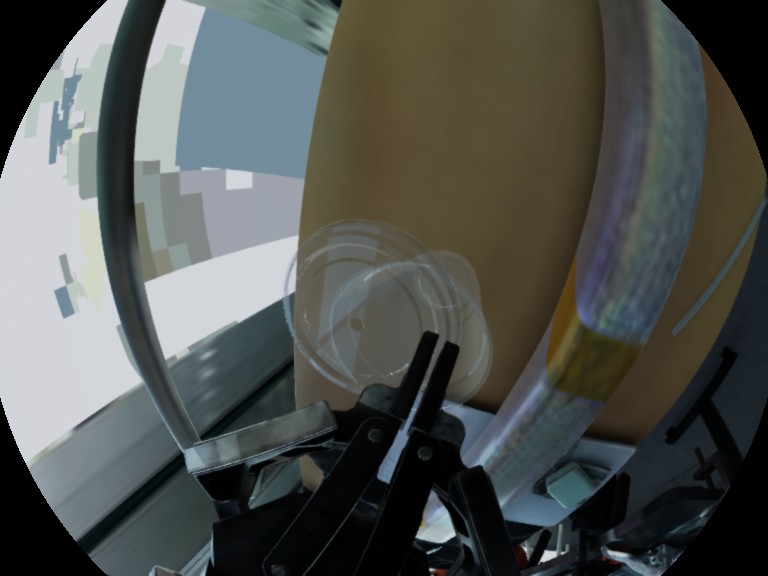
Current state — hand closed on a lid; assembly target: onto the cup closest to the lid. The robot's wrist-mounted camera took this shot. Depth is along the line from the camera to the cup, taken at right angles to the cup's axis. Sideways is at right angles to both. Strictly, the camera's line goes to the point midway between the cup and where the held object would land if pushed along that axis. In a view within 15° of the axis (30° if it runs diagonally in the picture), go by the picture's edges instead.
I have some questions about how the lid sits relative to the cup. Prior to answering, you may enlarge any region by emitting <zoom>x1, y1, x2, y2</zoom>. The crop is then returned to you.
<zoom>210, 130, 560, 480</zoom>
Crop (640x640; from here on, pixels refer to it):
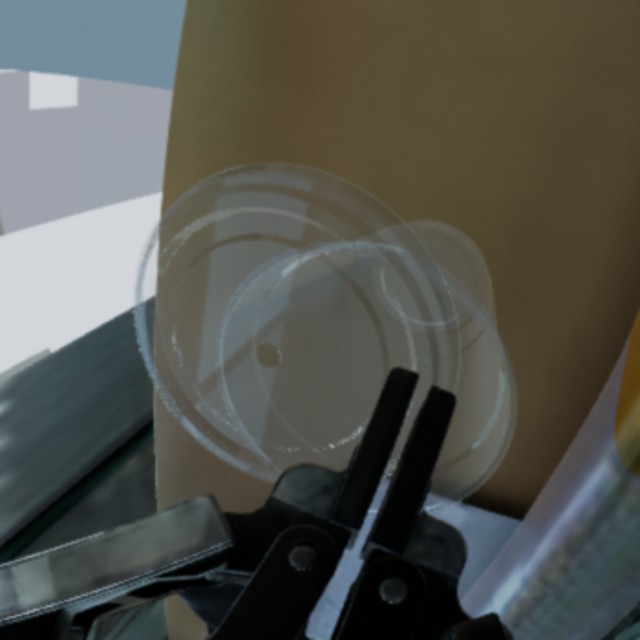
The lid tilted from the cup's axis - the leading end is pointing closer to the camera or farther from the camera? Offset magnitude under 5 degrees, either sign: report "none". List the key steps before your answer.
Leading end at (280, 342)
10 mm back along its center line: (264, 358)
If it were straight, that would be at (263, 359)
The difference has a component of 0.8 px closer to the camera
At about 3.01 px/mm, that's 0.8 / 3.01 = 0.3 mm
Its rear end leans asin(0.3 / 10) = 2° that way, so its leading end points farther from the camera
Final answer: none
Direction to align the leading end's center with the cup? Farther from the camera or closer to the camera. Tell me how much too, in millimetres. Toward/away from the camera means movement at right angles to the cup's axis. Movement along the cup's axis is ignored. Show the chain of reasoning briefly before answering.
Leading end at (280, 342), cup at (352, 400)
Gap along the axis ≈ 5.1 mm
Pushed straight on, it lands at (289, 334)
Its miss has a component of 10.6 px closer to the camera
Scale that way ≈ 2.87 px/mm
Offset = 10.6 / 2.87 = 3.7 mm
Final answer: 3.7 mm farther
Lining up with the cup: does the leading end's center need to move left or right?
Right
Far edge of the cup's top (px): (278, 477)
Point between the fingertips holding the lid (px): (419, 400)
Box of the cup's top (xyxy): [214, 241, 517, 518]
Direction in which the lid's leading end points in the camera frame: [0.36, -0.33, 0.87]
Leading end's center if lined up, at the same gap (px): (346, 410)
